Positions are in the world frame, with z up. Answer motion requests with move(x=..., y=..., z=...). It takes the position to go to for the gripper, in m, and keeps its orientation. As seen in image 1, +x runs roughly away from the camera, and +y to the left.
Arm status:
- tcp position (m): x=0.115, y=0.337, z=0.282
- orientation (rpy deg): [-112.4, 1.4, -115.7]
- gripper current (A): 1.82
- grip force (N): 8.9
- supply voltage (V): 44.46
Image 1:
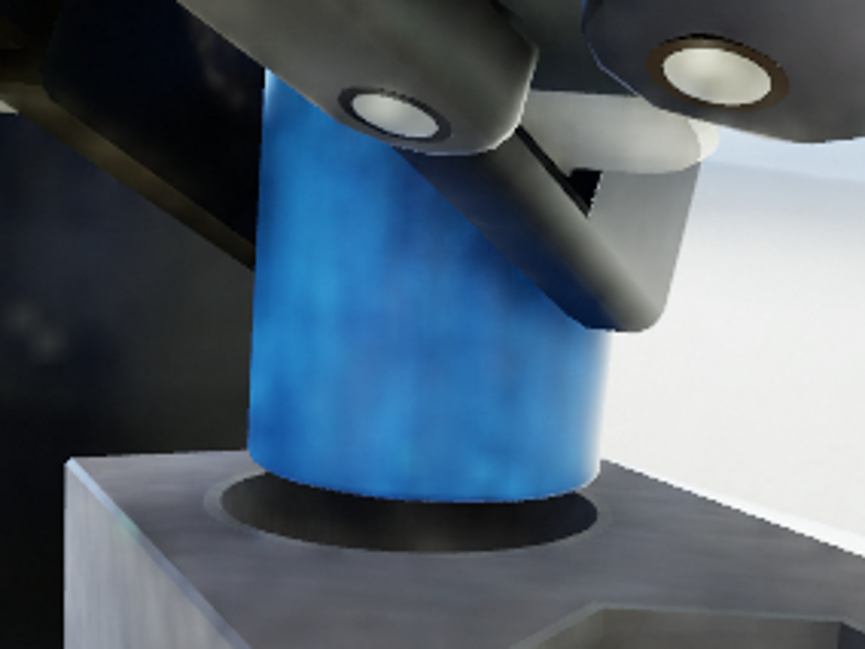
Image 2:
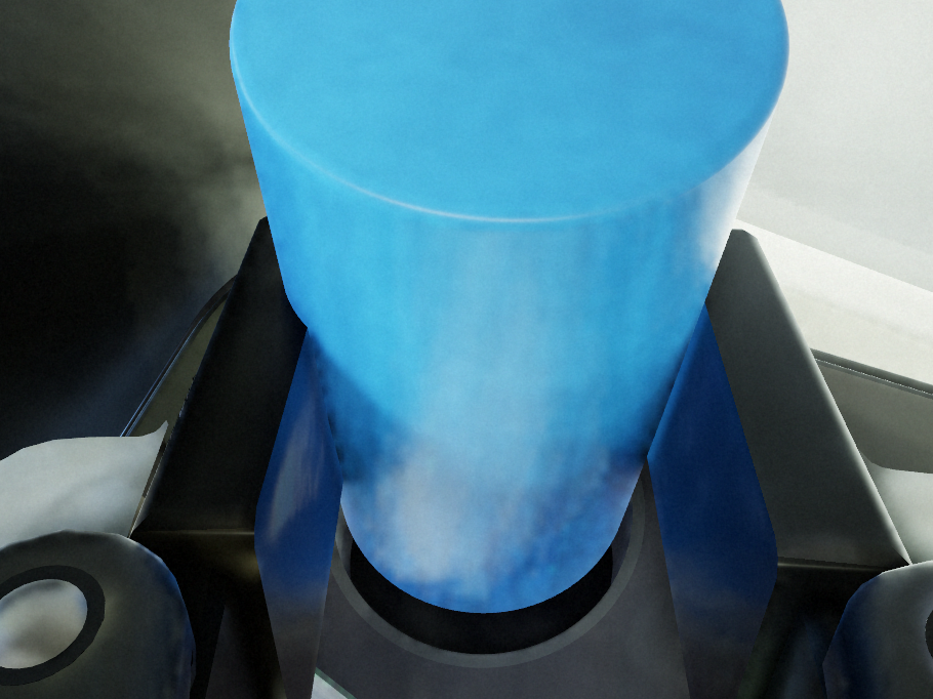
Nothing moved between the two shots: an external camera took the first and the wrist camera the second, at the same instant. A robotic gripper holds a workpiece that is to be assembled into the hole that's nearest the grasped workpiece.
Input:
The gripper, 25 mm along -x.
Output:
move(x=0.090, y=0.337, z=0.282)
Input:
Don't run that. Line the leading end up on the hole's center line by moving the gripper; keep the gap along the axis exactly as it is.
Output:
move(x=0.113, y=0.338, z=0.282)
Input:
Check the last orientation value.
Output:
[-112.4, 1.4, -115.7]
